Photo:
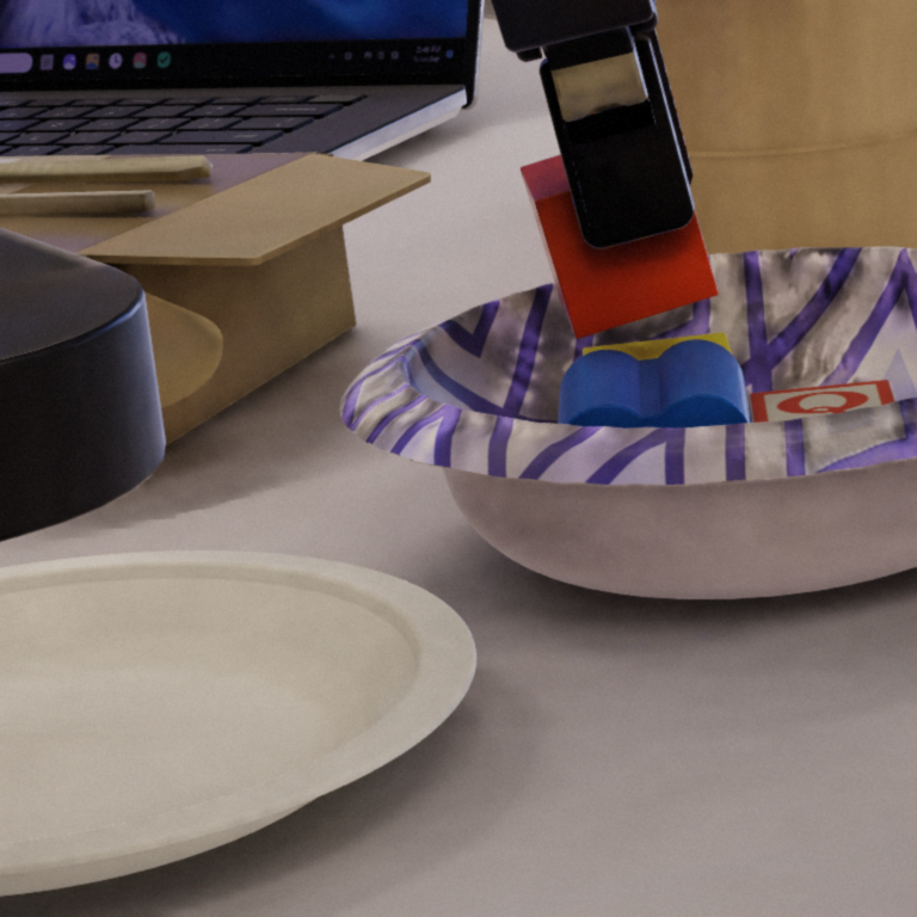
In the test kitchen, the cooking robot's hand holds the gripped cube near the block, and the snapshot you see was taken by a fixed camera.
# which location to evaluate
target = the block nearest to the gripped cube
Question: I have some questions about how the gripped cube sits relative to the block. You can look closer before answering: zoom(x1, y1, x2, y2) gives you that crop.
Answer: zoom(470, 210, 750, 490)
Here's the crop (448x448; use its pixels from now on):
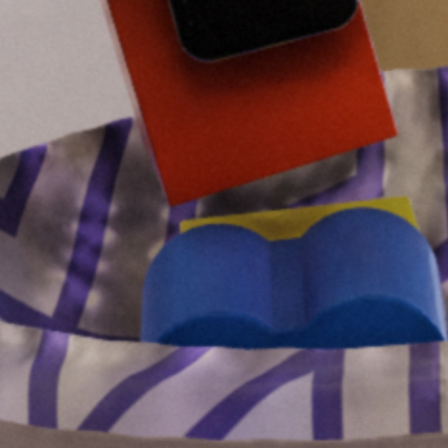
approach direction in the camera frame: [0.12, 0.95, 0.28]
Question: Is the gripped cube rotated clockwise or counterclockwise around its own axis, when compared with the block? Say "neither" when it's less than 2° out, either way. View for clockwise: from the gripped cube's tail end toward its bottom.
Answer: counterclockwise
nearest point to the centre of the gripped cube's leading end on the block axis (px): (290, 144)
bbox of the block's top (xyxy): [177, 192, 428, 280]
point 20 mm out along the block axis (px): (283, 77)
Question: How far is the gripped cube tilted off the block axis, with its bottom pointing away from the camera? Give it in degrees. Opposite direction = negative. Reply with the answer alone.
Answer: 3.2
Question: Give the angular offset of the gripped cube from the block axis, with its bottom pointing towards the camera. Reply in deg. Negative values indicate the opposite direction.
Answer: -3.2
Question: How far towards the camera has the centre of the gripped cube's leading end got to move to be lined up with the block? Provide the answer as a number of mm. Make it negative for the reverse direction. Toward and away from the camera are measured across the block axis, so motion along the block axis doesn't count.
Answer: 3
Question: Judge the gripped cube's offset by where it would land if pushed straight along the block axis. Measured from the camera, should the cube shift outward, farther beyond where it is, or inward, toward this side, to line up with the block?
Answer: Inward
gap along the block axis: 12 mm
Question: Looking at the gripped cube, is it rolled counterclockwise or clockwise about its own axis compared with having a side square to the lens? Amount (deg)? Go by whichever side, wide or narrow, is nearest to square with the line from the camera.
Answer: counterclockwise, 2.9°
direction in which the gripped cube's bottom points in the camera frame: [0.29, 0.90, 0.32]
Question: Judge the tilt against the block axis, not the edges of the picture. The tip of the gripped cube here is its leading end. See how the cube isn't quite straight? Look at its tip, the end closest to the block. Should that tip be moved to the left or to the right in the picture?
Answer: Left
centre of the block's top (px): (300, 235)
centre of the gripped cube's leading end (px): (268, 140)
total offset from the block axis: 4 mm
